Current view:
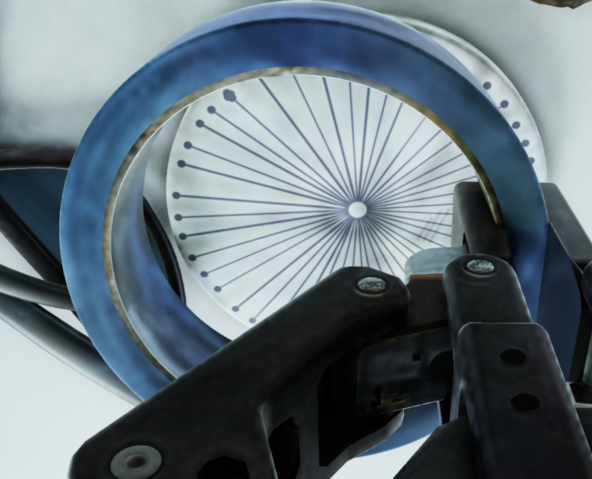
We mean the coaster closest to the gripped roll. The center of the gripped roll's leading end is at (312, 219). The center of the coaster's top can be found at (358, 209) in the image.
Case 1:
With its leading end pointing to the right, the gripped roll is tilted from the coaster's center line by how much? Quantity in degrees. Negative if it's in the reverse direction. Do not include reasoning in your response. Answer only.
2
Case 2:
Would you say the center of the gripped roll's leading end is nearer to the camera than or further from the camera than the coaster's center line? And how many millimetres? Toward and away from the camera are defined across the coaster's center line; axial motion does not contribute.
Nearer, 16.0 mm
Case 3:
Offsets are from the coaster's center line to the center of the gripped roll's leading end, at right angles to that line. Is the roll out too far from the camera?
No
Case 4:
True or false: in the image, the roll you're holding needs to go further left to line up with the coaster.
False
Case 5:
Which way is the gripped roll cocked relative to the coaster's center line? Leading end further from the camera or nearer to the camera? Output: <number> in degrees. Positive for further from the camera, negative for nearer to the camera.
8
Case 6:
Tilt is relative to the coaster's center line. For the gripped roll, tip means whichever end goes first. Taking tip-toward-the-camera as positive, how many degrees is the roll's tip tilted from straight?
-8 degrees
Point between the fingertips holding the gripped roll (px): (500, 222)
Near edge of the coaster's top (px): (353, 17)
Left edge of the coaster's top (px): (166, 216)
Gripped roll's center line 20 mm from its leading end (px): (307, 257)
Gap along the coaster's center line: 32.7 mm
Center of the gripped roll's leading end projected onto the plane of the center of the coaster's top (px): (313, 156)
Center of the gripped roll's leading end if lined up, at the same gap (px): (364, 276)
